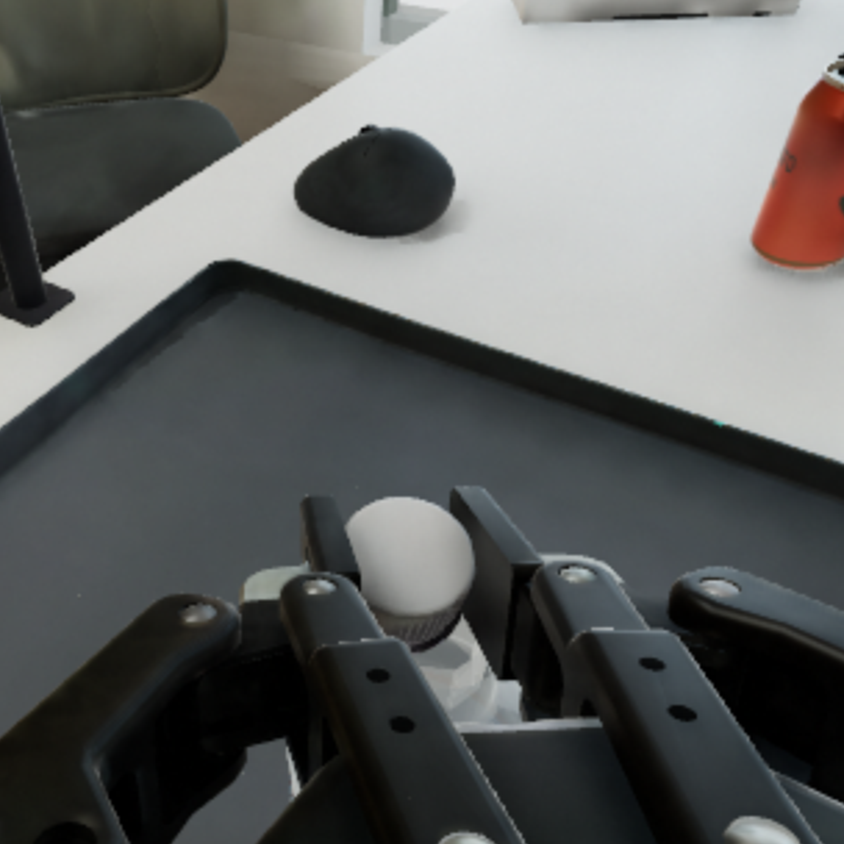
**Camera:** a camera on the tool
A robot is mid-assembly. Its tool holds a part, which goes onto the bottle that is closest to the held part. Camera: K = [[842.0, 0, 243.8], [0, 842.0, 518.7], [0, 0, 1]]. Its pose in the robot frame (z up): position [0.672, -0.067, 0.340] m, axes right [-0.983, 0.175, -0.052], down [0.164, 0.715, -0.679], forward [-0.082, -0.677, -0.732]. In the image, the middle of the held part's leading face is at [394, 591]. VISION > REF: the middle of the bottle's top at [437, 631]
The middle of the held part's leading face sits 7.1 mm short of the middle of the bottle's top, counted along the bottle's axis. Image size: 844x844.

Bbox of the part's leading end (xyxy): [326, 532, 463, 656]
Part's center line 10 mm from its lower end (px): [402, 569]
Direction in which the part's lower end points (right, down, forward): [0.01, 0.51, 0.86]
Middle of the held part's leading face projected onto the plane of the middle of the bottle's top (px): [391, 613]
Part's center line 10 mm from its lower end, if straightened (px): [398, 559]
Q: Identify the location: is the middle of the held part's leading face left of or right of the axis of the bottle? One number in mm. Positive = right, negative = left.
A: -9.7
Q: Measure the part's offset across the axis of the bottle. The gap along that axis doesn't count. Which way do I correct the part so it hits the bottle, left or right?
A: right
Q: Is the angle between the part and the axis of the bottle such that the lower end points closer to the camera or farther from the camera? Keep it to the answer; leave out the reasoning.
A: Farther
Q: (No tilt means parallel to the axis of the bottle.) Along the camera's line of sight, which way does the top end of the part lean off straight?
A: Toward the camera
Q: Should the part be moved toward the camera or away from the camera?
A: toward the camera
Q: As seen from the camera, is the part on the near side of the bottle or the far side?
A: far
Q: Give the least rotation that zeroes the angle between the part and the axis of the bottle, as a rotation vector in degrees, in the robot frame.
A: [13, 0, 0]
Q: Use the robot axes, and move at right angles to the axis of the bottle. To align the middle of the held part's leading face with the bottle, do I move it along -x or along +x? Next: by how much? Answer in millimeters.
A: 7.7 mm -x
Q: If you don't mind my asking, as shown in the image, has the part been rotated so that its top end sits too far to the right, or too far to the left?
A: Its top end sits 5.6° too far to the right.
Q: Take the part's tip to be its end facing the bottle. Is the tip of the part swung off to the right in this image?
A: No.
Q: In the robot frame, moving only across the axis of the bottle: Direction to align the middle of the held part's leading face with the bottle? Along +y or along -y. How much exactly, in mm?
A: 6.4 mm +y
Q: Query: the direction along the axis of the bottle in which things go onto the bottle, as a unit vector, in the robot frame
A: [0.00, 0.00, -1.00]
